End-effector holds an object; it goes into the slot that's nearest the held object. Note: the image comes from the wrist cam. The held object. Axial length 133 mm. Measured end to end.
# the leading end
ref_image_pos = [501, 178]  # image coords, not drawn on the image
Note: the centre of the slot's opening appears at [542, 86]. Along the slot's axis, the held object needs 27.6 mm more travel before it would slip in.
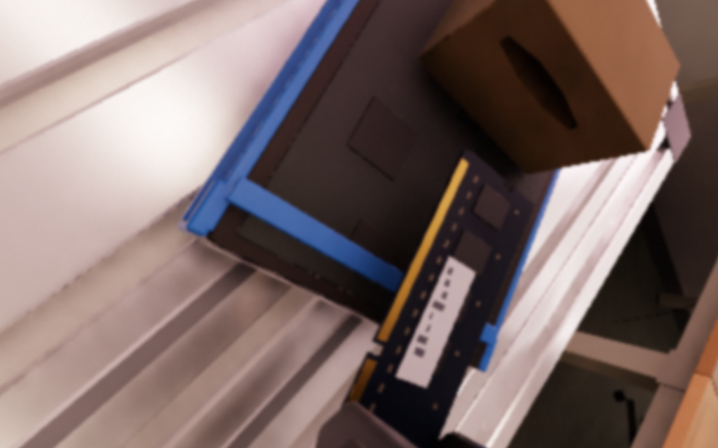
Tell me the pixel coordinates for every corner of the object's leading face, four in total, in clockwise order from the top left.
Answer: [463, 147], [466, 146], [534, 205], [531, 205]
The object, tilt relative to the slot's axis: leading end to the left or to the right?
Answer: left
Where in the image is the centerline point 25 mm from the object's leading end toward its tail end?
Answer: [467, 256]
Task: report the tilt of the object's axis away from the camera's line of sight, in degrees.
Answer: 64.8
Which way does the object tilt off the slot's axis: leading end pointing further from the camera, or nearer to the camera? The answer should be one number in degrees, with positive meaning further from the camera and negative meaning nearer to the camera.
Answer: -4.7
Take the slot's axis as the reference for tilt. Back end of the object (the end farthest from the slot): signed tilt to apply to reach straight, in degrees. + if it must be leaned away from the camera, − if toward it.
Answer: -4.7°
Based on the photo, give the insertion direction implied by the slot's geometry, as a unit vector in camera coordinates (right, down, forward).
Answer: [0.43, -0.86, 0.28]
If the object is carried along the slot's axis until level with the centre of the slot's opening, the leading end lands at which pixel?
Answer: [536, 105]
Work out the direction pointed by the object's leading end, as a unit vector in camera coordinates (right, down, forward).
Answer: [0.40, -0.89, 0.21]
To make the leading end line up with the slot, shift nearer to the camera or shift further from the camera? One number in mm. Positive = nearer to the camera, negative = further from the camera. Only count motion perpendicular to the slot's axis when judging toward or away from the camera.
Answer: 7.9
